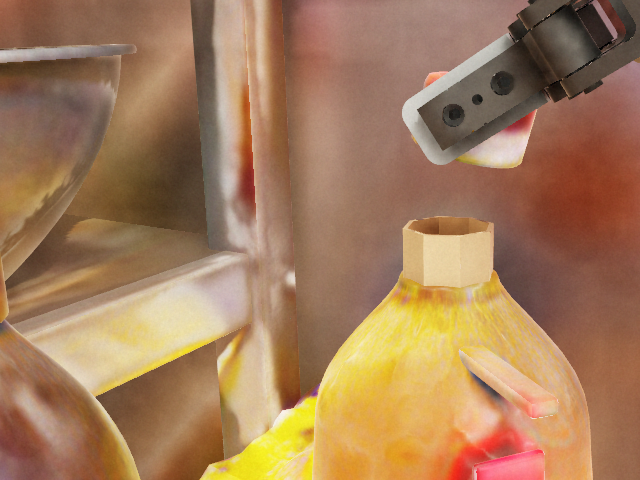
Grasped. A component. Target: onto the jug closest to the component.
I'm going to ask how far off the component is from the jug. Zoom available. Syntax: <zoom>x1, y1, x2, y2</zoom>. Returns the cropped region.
<zoom>360, 80, 600, 320</zoom>
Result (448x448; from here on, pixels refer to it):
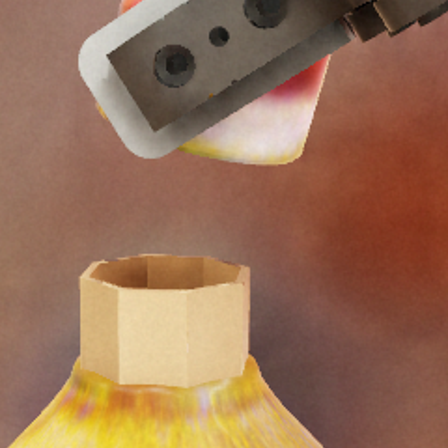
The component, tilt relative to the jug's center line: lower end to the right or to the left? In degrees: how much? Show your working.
Lower end at (196, 133)
10 mm back along its center line: (211, 77)
If it were straight, that would be at (196, 75)
The difference has a component of 15.1 px to the right
At about 6.01 px/mm, that's 15.1 / 6.01 = 2.5 mm
Its top leans asin(2.5 / 10) = 14° that way, so its lower end points to the left
Answer: Left, 14°
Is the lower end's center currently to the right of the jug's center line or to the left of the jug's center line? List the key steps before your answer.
Lower end at (196, 133), jug at (165, 271)
Gap along the axis ≈ 24.5 mm
Pushed straight on, it lands at (195, 272)
Its miss has a component of 30.2 px to the right
Scale that way ≈ 5.77 px/mm
Offset = 30.2 / 5.77 = 5.2 mm
Answer: Right
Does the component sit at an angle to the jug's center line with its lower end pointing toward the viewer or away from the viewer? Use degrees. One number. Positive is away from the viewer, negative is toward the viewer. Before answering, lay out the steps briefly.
If it were straight, the component would be seen about 82° from end-on
It's seen about 79° from end-on
Its top leans 82 - 79 = 3° toward the viewer, so its lower end points away from the viewer
Answer: 3
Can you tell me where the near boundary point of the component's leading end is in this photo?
(195, 156)
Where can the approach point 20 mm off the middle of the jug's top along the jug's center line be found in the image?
(165, 159)
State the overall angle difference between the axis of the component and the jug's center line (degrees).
15°
